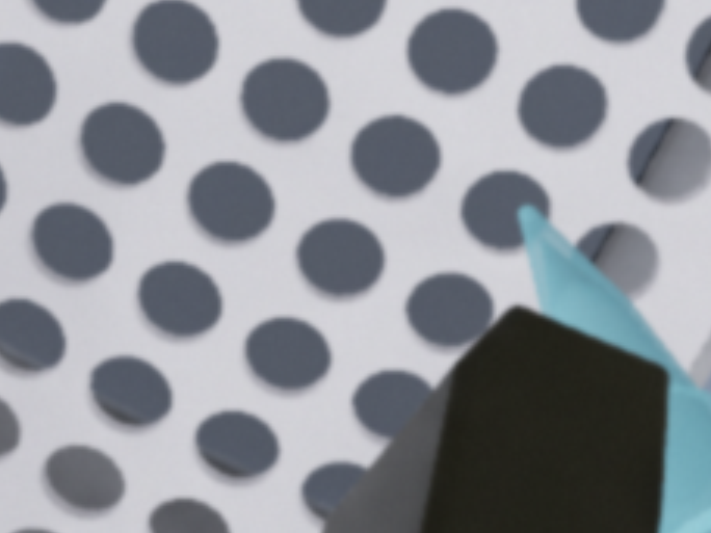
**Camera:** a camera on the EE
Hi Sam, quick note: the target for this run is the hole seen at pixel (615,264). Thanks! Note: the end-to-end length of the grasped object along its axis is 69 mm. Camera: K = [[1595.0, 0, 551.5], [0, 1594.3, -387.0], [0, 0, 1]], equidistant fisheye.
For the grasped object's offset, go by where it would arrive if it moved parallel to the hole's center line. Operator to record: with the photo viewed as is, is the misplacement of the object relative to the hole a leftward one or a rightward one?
Leftward
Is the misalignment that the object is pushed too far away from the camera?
No
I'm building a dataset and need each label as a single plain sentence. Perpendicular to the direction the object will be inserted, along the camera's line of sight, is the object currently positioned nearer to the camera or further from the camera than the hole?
It is positioned nearer to the camera.
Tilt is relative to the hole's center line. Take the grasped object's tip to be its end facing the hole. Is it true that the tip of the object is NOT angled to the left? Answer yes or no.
no
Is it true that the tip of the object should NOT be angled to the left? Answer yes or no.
yes
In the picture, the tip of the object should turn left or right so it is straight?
right
